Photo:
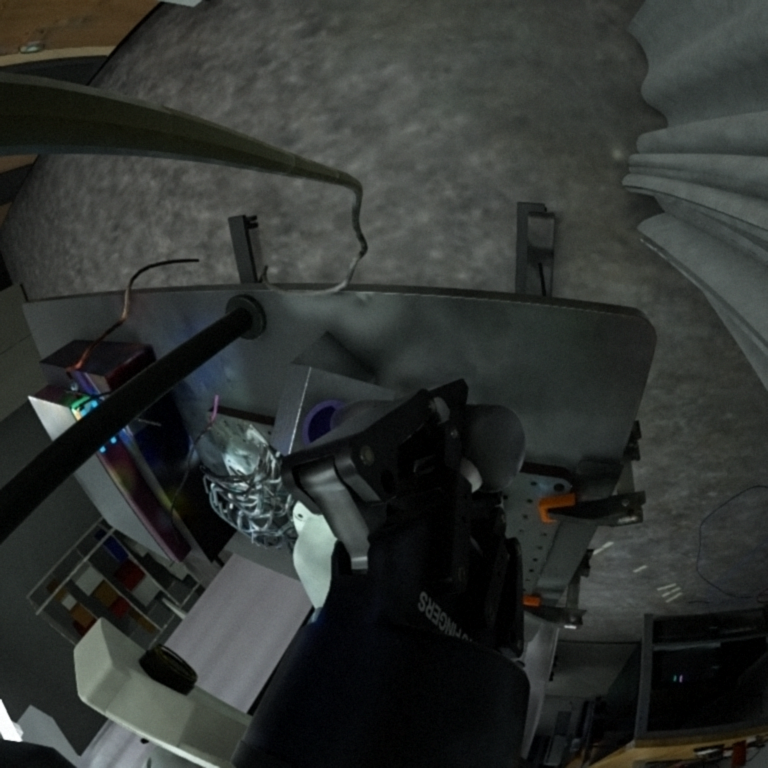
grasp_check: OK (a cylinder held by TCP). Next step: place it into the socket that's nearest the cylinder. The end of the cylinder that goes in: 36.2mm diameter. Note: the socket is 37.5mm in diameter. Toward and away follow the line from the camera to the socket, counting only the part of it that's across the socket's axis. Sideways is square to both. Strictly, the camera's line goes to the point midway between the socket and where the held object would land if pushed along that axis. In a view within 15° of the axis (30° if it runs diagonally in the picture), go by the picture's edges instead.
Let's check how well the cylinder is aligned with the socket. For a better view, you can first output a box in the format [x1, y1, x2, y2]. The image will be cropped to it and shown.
[270, 370, 390, 490]
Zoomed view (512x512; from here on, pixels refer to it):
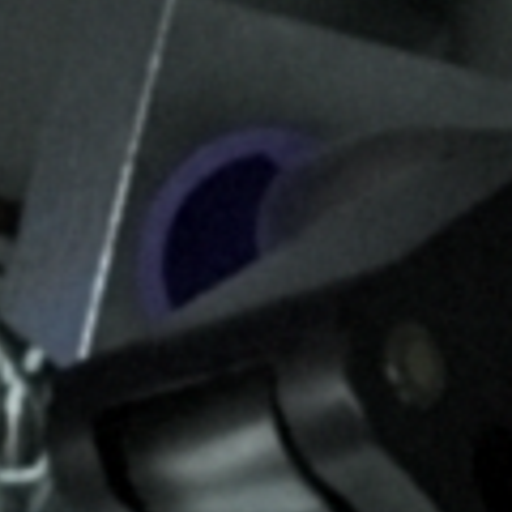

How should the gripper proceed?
Tilt the cylinder's back end 5° down in the image, pivoting on its leading end. Move the cylinder 9.1 mm down in the image and 6.5 mm toward the camera. Then guide it straight in.
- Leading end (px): (316, 226)
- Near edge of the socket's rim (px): (171, 220)
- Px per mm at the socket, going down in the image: 5.7
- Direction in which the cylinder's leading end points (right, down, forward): [-0.55, -0.01, 0.84]
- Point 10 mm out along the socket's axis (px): (286, 269)
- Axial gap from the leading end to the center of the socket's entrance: 2.3 mm
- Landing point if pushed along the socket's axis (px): (310, 223)
